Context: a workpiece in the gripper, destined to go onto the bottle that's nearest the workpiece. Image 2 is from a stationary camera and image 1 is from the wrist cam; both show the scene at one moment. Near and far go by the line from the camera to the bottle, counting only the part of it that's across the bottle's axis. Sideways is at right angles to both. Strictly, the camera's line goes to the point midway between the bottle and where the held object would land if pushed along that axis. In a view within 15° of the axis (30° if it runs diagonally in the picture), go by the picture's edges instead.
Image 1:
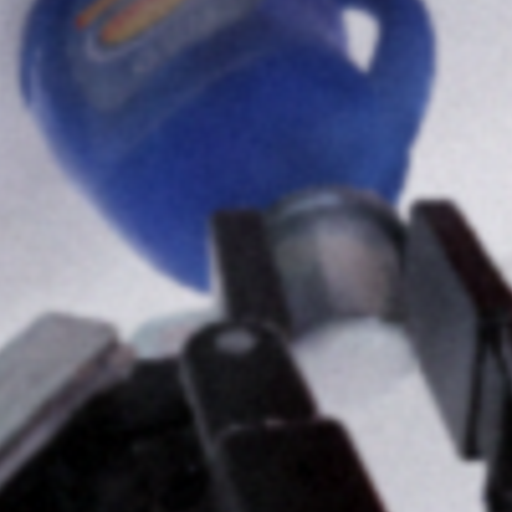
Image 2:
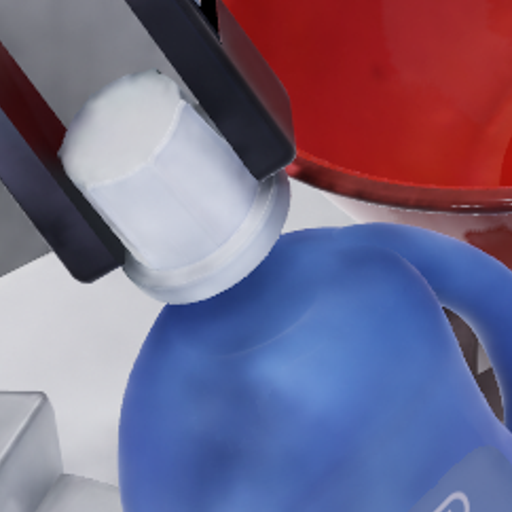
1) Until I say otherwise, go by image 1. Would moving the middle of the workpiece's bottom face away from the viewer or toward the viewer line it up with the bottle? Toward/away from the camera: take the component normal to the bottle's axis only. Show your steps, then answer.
Image 1: leading end at (324, 249), bottle at (301, 223)
Image 2: leading end at (211, 227), bottle at (245, 296)
Let g be the gap along the axis, d the offset away from image 1's camera, and s the offset to the right in image 1
s ≈ 0.6 mm
In image 1 it looks 5.2 mm out along the axis: 0.62 g + 0.79 d = 5.2
In image 2 it looks 10.7 mm out along the axis: 0.82 g - 0.52 d + 0.24 s = 10.7
Solving: g = 11.4 mm, d = -2.4 mm
Final answer: Away
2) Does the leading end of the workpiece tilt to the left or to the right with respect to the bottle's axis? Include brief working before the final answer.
Leading end at (324, 249)
20 mm back along its center line: (342, 345)
If it were straight, that would be at (376, 325)
The difference has a component of 38.9 px to the left
At about 7.21 px/mm, that's 38.9 / 7.21 = 5.4 mm
Its tail end leans asin(5.4 / 20) = 16° that way, so its leading end points to the right
Final answer: Right
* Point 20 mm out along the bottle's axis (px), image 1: (348, 292)
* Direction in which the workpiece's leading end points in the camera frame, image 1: [0.01, -0.61, 0.79]
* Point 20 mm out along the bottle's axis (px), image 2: (196, 187)
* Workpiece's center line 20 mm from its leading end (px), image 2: (134, 143)
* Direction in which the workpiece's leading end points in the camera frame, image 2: [0.49, 0.57, 0.66]
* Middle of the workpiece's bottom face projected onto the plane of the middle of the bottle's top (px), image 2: (239, 289)
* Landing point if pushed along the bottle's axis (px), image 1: (298, 212)
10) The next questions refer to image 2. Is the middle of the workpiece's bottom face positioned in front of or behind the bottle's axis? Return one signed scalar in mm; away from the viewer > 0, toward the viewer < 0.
2.3
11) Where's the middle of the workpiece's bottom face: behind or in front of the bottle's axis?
Behind
